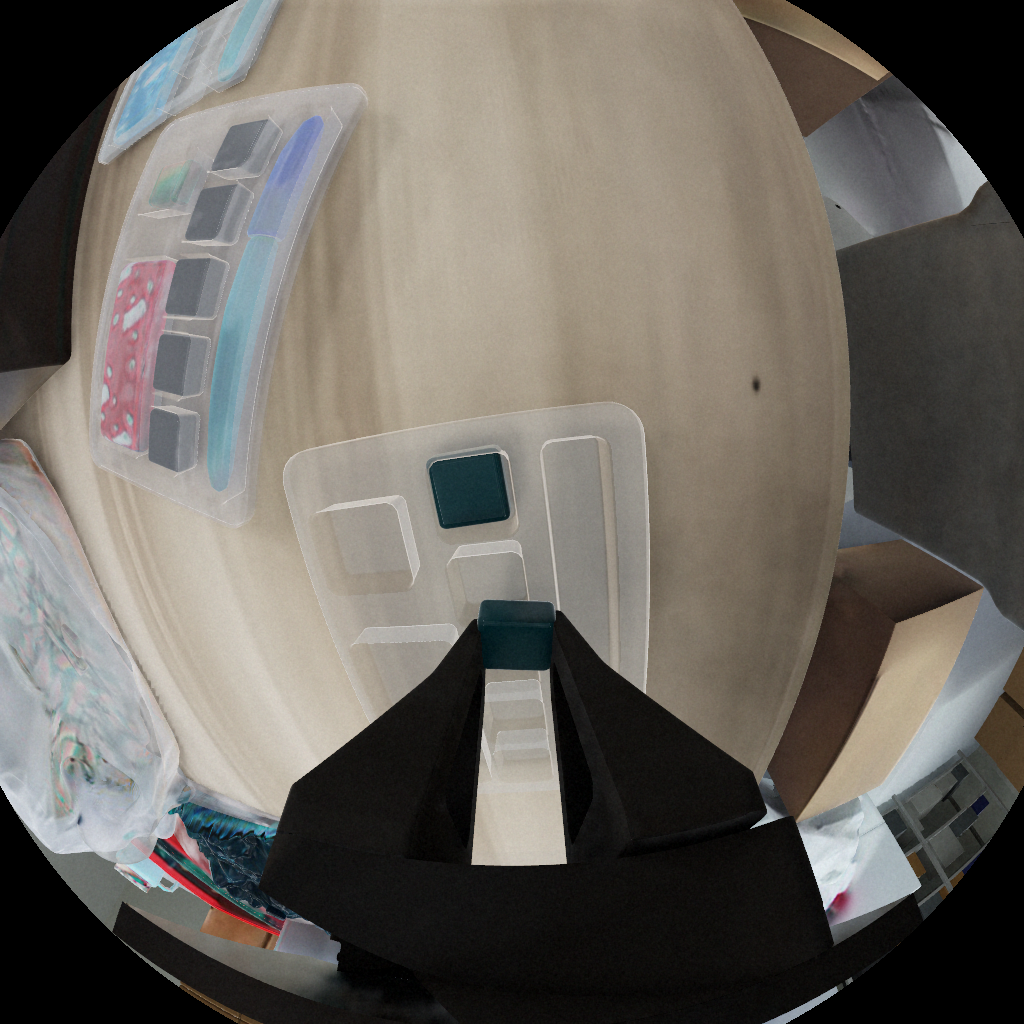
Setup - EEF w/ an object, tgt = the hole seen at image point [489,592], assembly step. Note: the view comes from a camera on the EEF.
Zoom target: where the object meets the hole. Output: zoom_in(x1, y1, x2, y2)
zoom_in(400, 460, 640, 700)
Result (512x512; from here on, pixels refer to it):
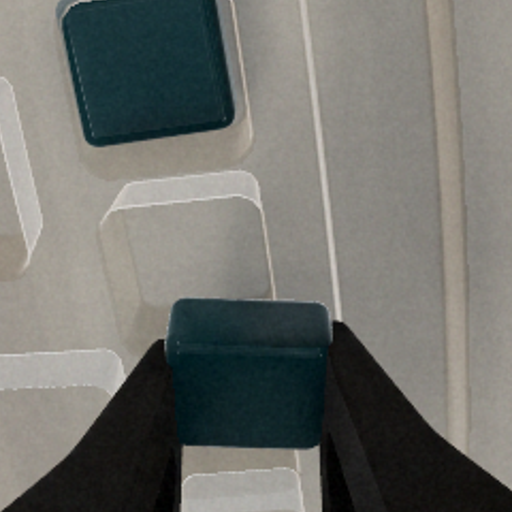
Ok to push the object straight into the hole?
Not yet. Swing the object's back end 10° toward the camera, pivoting on its leading end. Turn it 9° counterclockwise, as seen from its back end. Shift the object 8.9 mm left and 7.7 mm toward the camera. Then guide it straight in.
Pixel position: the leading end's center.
(249, 350)
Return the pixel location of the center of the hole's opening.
(189, 281)
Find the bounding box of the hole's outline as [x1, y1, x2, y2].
[92, 193, 282, 359]
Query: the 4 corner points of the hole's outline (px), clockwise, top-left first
(92, 211), (261, 193), (282, 345), (125, 359)
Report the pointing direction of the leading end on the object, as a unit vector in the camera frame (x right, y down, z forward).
[0.04, -0.46, 0.89]
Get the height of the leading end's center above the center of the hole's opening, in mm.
3.5
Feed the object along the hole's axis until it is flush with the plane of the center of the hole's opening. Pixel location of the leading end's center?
(249, 336)
